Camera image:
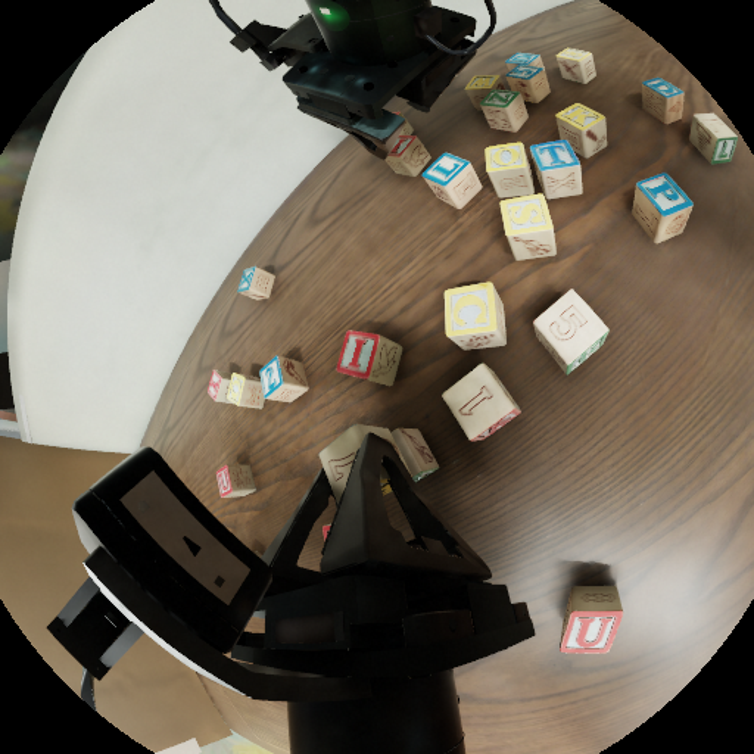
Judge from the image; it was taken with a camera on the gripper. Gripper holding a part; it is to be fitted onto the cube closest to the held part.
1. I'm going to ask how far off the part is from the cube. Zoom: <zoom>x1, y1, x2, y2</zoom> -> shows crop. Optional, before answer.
<zoom>330, 400, 480, 550</zoom>
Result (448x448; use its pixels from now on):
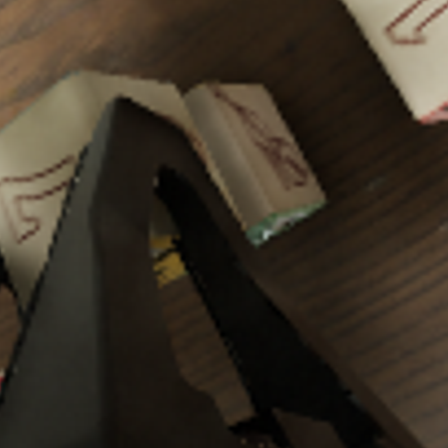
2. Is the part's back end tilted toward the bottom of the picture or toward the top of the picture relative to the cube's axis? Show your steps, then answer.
Leading end at [156, 196]
30 mm back along its center line: [45, 197]
If it were straight, that would be at [53, 210]
The difference has a component of 13.1 px toward the top of the picture
At about 6.25 px/mm, that's 13.1 / 6.25 = 2.1 mm
Its back end leans asin(2.1 / 30) = 4° that way, so its leading end points toward the bottom of the picture
=> up
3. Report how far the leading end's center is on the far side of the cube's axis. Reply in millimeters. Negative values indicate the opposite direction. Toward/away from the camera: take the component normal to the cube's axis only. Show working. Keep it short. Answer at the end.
Leading end at [156, 196], cube at [178, 185]
Gap along the axis ≈ 11.6 mm
Pushed straight on, it lands at [188, 192]
Its miss has a component of 8.6 px to the near side
Scale that way ≈ 4.33 px/mm
Offset = 8.6 / 4.33 = 2.0 mm
=> -2.0
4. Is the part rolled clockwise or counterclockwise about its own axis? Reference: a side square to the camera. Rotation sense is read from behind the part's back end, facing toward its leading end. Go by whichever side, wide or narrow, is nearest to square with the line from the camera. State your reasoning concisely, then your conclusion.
Across its leading end, its midline runs from [124, 127] to [190, 268]
Square to the camera, that would run from [154, 115] to [157, 277]
So it's rolled about 29° counterclockwise
=> counterclockwise
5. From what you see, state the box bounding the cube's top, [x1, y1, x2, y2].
[97, 82, 270, 283]
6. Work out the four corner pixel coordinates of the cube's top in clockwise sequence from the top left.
[97, 154], [198, 82], [270, 218], [158, 283]
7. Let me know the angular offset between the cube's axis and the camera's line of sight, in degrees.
32 deg
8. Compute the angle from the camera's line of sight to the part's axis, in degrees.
36 deg
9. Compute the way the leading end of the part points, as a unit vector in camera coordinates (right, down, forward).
[0.60, 0.22, 0.77]
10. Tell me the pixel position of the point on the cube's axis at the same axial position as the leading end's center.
[146, 189]
